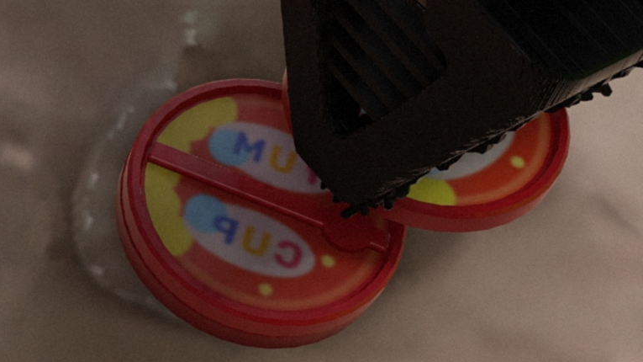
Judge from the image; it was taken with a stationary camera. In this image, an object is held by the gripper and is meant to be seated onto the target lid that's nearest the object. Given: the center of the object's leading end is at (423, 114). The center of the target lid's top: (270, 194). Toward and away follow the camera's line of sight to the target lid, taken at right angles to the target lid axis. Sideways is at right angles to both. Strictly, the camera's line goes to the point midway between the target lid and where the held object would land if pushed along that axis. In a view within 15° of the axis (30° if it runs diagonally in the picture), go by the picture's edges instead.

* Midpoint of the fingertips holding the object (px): (434, 124)
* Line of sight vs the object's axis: 44.6°
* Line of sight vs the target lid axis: 36.8°
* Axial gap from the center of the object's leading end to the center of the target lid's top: 13.4 mm
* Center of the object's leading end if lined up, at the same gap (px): (293, 151)
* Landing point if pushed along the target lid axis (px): (396, 157)
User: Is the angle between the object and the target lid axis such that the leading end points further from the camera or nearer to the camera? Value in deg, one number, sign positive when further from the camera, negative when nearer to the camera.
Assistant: -2.8
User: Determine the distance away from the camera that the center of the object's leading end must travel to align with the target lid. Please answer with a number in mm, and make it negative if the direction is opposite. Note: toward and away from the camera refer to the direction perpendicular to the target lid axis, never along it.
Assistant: -21.1
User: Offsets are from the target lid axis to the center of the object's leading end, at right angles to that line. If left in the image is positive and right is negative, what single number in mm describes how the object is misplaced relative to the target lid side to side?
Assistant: -15.9 mm
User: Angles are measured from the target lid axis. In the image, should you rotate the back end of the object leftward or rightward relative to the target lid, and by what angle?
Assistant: Rightward, 4.6°
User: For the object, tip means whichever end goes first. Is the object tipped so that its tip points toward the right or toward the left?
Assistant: Its tip points toward the right.
